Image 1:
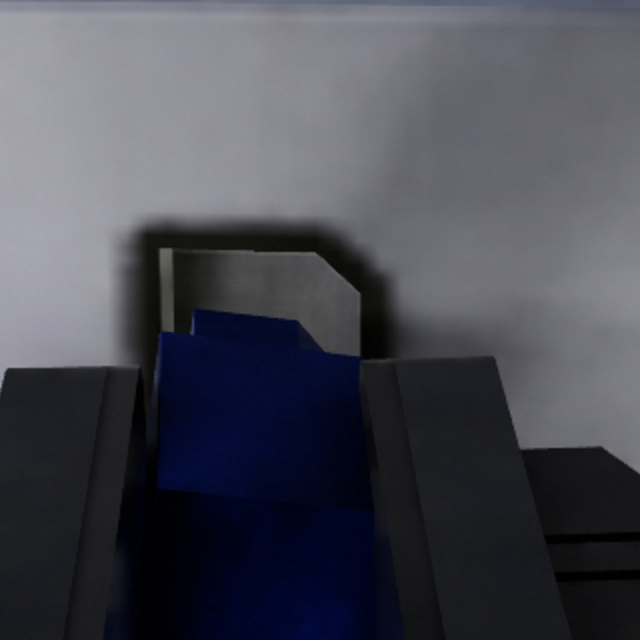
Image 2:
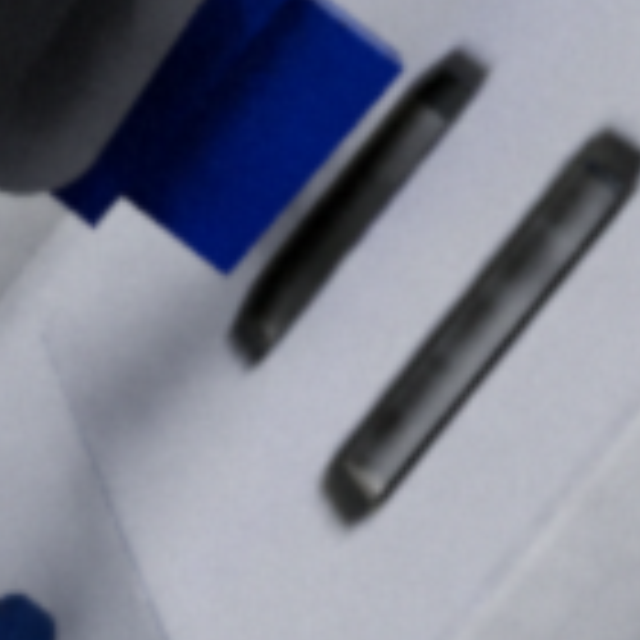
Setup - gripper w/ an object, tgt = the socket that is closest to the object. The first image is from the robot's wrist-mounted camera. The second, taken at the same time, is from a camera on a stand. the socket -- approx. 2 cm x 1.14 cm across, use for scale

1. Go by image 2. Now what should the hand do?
Tilt the object's tail end 4 degrees closer to the camera, pivoting on its leading end. Twist it 8 degrees counterclockwise, as seen from its tail end. Then guide it straight in.
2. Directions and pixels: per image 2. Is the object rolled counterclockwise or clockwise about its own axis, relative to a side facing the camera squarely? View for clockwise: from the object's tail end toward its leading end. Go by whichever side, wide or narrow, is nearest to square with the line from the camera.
clockwise
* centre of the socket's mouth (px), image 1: (260, 413)
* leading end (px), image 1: (244, 451)
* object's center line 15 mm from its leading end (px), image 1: (249, 586)
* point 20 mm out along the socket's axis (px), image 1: (241, 588)
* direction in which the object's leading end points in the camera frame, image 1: [-0.05, -0.29, 0.95]
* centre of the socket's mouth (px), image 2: (352, 201)
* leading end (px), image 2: (314, 161)
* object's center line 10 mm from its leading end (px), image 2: (187, 60)
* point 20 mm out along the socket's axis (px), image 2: (100, 3)
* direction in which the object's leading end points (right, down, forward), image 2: [0.78, 0.62, 0.11]
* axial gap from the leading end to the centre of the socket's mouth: 3.7 mm
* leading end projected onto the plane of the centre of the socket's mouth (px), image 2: (359, 197)
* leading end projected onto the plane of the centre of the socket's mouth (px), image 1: (247, 421)
